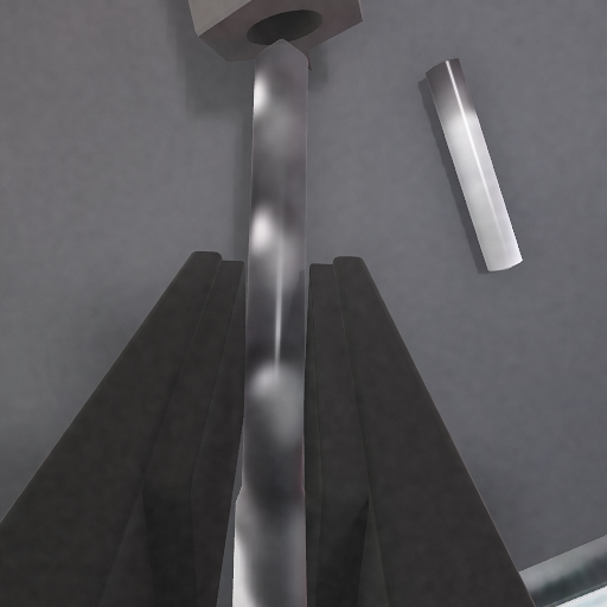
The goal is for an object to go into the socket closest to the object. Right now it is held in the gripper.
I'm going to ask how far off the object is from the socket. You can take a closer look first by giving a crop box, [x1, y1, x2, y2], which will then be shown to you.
[170, 0, 430, 260]
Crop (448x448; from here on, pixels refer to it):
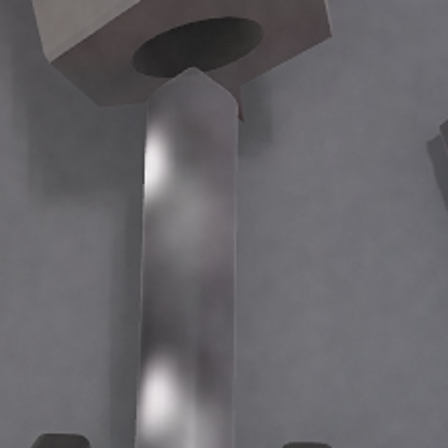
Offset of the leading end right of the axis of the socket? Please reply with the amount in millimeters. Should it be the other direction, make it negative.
-0.8
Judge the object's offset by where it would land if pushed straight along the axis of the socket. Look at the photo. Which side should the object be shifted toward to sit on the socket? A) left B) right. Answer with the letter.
B
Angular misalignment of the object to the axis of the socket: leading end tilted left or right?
right
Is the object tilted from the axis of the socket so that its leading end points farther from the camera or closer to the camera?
farther
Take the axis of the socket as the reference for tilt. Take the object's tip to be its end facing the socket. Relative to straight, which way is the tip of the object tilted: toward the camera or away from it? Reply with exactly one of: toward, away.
away
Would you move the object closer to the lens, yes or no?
Yes
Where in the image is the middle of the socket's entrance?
[197, 49]
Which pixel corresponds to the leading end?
[193, 70]
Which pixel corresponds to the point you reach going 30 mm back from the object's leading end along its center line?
[185, 404]
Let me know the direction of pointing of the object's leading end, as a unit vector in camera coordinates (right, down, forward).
[0.02, -0.99, 0.11]
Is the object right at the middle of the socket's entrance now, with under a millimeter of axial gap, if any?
yes
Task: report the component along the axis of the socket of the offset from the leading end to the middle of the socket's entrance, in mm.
0.5 mm
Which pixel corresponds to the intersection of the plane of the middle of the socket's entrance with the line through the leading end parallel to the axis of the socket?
[191, 63]
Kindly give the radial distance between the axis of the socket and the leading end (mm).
3.0 mm
